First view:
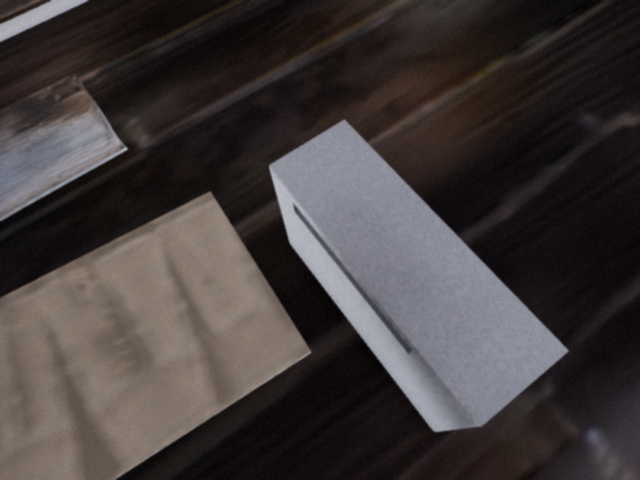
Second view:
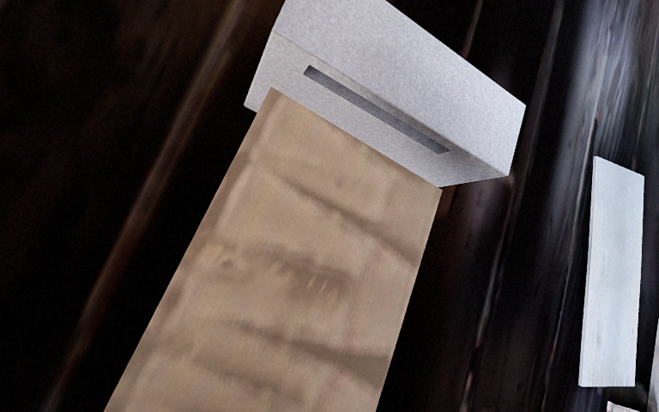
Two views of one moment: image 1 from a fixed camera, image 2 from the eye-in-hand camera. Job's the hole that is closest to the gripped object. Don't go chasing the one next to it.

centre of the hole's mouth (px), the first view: [347, 273]
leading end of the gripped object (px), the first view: [256, 265]
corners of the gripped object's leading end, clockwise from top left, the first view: [210, 191], [311, 350], [311, 352], [212, 195]
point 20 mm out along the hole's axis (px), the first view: [301, 305]
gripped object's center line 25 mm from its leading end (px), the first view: [182, 307]
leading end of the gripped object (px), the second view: [363, 144]
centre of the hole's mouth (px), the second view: [381, 114]
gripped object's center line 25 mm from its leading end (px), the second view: [334, 217]
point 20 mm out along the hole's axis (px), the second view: [365, 158]
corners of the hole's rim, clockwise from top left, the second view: [309, 64], [451, 150], [438, 154], [302, 74]
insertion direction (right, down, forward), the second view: [0.34, -0.92, 0.20]
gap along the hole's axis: 26.2 mm
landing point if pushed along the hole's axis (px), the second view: [388, 73]
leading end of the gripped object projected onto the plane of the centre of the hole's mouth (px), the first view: [324, 220]

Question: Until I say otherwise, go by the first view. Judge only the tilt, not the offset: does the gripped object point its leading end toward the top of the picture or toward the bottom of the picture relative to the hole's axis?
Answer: down

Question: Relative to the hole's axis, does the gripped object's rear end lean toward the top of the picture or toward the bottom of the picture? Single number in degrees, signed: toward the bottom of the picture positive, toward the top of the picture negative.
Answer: -4

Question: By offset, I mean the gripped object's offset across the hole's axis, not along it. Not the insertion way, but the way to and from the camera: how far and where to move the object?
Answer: 17.5 mm farther from the camera

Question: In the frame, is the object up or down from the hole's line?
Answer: It's up from the line in the frame.

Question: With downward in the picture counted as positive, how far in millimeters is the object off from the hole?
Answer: -19.4 mm

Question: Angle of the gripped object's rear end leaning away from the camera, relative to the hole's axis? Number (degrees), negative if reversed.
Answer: -2

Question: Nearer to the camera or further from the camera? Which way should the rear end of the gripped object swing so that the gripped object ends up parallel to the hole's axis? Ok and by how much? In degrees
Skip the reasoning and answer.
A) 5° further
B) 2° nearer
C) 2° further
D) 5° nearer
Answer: C

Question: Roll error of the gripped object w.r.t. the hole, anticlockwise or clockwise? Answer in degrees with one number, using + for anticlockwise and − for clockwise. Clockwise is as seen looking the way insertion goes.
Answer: 1

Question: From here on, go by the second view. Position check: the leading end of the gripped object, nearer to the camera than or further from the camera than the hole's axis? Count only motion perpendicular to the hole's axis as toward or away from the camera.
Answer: nearer

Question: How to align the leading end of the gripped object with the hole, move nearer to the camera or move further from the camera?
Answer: further

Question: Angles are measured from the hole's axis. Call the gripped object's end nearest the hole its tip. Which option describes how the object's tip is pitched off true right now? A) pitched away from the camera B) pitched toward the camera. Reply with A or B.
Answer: A
